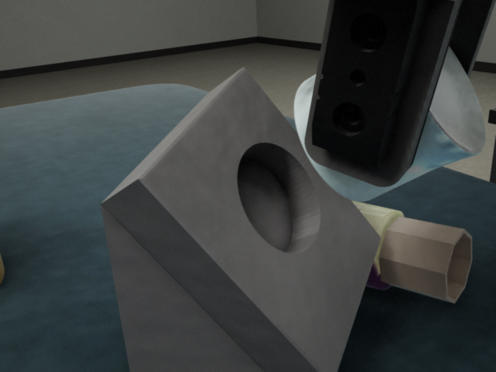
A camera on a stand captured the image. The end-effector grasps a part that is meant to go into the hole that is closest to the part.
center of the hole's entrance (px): [281, 196]
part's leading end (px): [339, 139]
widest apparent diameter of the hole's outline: 117 px
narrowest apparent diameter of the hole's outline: 73 px
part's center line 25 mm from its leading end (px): [426, 92]
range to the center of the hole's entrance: 16.0 cm
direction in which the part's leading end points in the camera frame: [-0.67, 0.36, 0.66]
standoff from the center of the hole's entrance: 32 mm
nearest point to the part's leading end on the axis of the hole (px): [365, 157]
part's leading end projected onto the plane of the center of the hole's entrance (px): [255, 182]

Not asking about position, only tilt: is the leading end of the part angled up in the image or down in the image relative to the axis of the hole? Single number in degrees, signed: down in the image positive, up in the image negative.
+1

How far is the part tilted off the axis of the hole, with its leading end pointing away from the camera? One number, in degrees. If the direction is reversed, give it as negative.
-1

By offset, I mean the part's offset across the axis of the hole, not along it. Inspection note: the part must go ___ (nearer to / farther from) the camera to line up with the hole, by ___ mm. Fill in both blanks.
Farther from, 8 mm

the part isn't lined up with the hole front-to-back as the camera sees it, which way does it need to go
back, away from the camera
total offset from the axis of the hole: 11 mm
